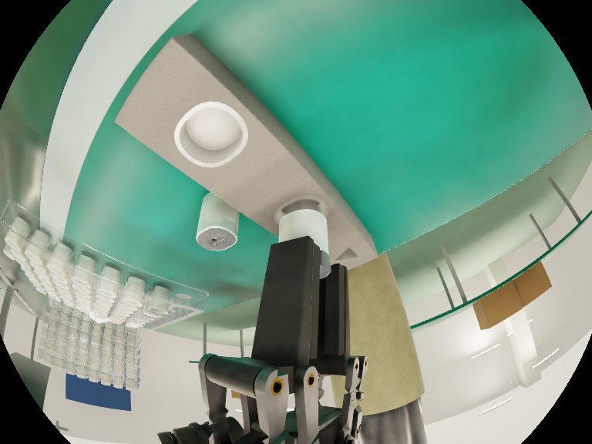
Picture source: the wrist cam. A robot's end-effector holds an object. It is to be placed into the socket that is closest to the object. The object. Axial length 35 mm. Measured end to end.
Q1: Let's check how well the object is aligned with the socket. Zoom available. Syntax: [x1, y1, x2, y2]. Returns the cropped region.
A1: [250, 180, 350, 280]
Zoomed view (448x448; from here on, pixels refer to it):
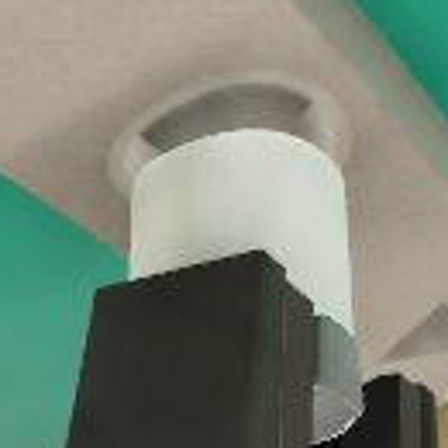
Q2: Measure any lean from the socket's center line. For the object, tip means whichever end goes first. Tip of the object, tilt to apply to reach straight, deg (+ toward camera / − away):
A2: -4°
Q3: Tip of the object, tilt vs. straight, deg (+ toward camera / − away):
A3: 4°
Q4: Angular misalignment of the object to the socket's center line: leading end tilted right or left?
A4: right
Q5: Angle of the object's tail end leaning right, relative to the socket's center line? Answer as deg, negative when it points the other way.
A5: -8
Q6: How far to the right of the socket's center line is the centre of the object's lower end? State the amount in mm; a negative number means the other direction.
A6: 0.2
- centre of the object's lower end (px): (238, 191)
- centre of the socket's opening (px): (231, 157)
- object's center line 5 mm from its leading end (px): (239, 221)
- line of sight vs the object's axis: 57 deg
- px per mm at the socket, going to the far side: 4.3
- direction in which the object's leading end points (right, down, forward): [0.01, -0.83, 0.55]
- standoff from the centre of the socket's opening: 7.6 mm
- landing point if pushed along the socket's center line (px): (231, 151)
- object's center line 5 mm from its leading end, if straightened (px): (243, 219)
